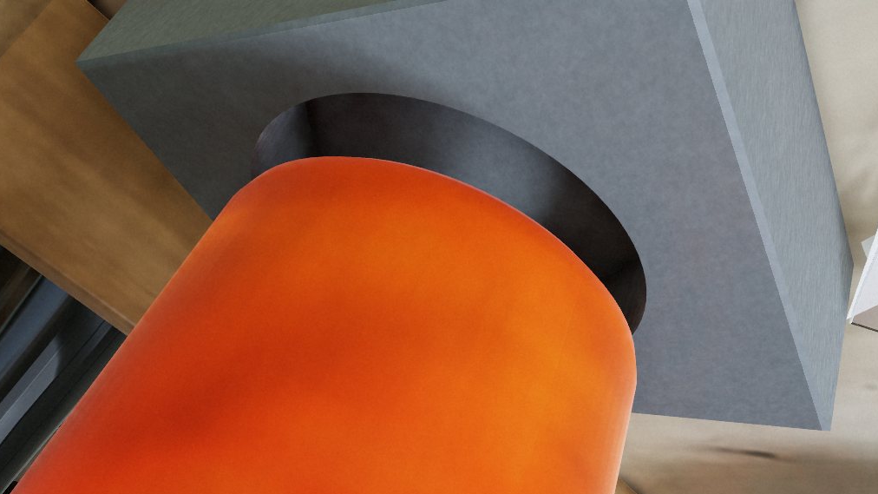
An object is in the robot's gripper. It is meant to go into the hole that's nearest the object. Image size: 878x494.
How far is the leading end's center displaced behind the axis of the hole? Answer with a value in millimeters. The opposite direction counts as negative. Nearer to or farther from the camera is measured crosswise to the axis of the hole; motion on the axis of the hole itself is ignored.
-7
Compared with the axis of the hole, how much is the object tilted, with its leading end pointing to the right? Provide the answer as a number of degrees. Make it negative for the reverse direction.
0
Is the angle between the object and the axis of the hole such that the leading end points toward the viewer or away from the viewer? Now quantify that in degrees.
1° toward
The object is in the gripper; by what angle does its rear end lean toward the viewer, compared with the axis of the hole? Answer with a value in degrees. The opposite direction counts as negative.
-1
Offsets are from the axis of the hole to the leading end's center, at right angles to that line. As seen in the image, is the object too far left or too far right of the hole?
Too far right
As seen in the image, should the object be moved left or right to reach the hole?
Left
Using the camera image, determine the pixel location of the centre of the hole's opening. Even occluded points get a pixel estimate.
[440, 252]
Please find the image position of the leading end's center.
[435, 288]
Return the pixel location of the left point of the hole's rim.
[249, 165]
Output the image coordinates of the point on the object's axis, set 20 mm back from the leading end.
[383, 402]
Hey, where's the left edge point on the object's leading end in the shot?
[256, 206]
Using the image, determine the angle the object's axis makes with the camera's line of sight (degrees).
60
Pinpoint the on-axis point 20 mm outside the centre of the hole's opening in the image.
[394, 352]
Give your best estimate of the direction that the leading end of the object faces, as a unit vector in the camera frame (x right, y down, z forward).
[0.36, -0.77, 0.53]
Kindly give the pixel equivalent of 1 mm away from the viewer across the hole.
3.3
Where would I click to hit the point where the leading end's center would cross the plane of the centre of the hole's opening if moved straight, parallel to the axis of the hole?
[460, 233]
